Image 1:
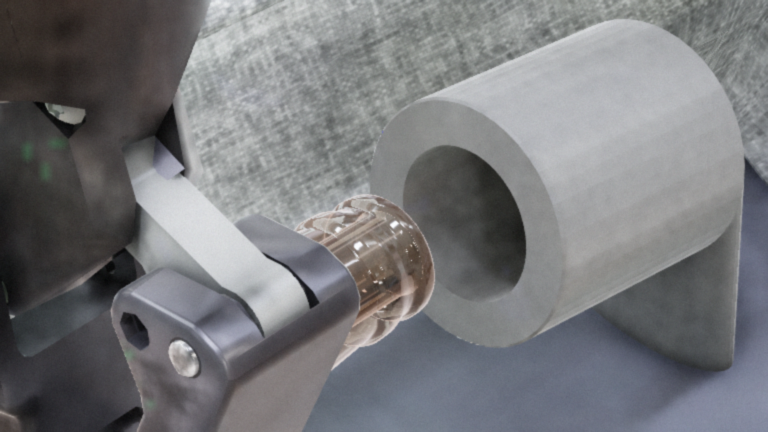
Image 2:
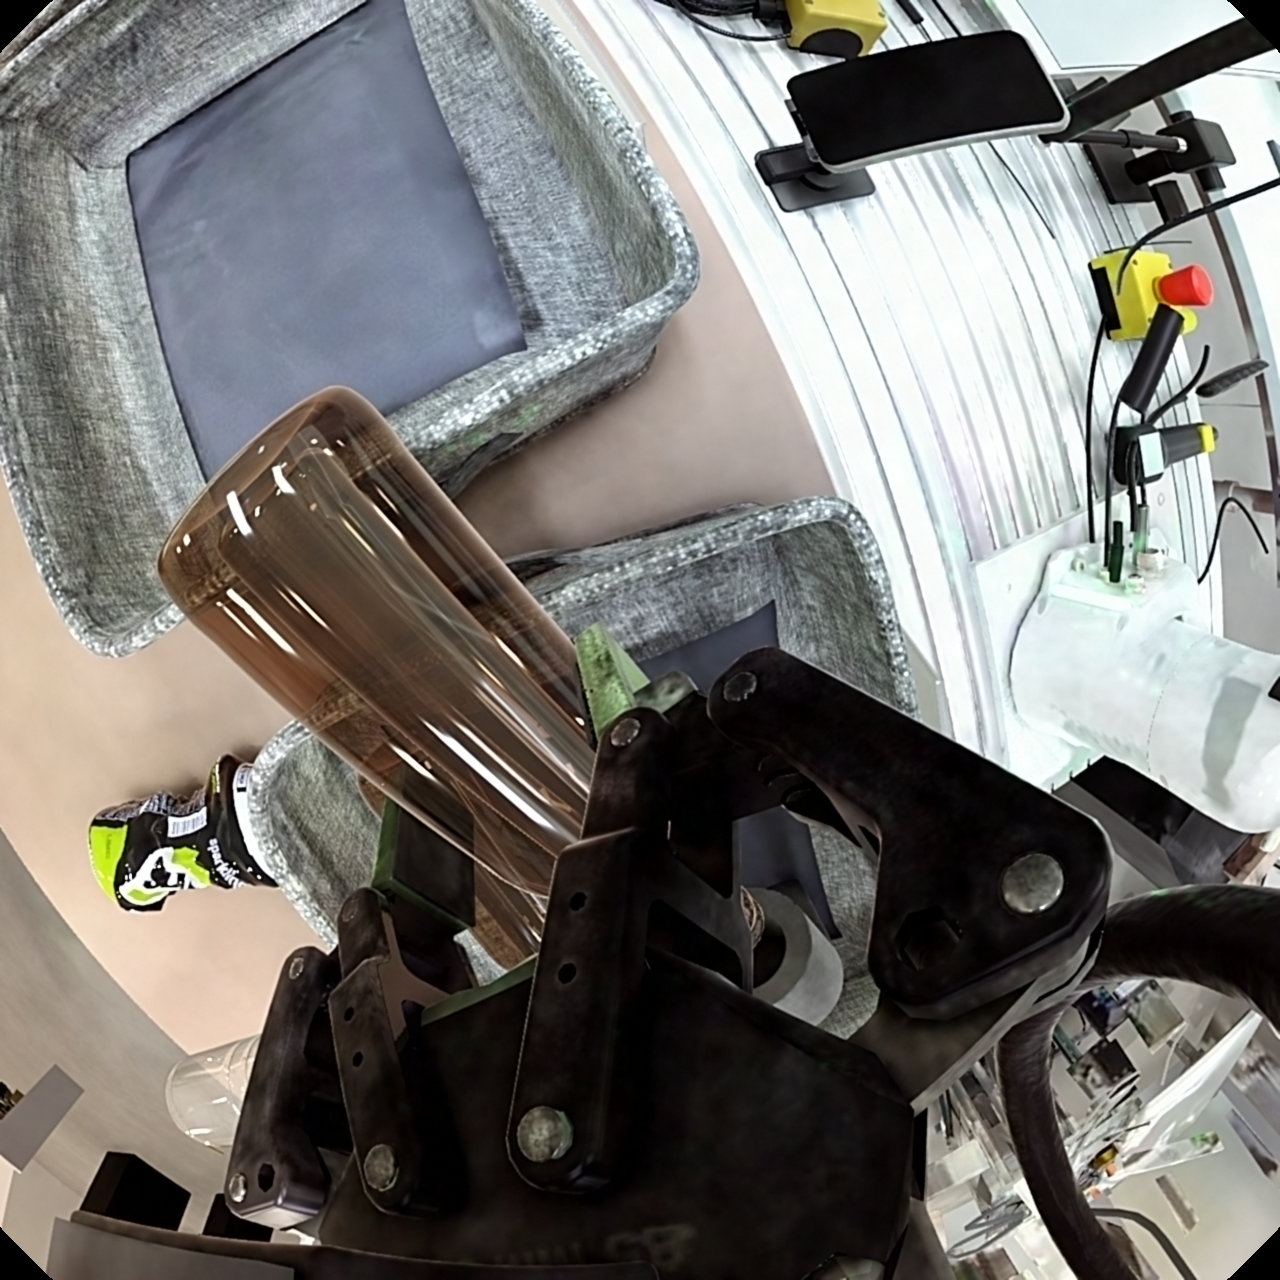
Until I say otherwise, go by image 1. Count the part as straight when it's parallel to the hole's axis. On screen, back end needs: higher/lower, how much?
Higher, 5°
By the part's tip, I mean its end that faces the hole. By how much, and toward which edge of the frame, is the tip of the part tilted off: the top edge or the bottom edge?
5° toward the top edge
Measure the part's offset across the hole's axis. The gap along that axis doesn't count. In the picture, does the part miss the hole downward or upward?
It misses upward in the picture.
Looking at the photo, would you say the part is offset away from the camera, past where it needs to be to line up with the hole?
Yes
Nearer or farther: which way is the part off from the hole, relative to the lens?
Farther
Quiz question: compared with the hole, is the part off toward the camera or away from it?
Away from it
